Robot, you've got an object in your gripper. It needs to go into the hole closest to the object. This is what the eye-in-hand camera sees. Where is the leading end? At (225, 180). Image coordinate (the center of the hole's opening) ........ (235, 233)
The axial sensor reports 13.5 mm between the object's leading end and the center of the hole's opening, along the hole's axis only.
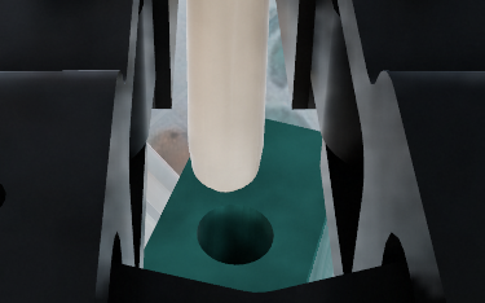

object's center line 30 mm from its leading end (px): (227, 21)
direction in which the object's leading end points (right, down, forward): [0.00, 0.84, 0.54]
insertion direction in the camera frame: [-0.01, 0.84, 0.54]
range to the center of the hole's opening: 15.5 cm
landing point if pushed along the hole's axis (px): (223, 240)
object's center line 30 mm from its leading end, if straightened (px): (229, 22)
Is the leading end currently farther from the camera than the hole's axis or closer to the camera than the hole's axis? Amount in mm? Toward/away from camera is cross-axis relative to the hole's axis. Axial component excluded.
closer, 1.6 mm
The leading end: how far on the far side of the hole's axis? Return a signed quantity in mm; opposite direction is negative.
-1.6
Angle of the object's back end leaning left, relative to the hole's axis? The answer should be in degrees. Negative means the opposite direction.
+1
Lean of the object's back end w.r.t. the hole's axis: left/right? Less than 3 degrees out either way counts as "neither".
neither
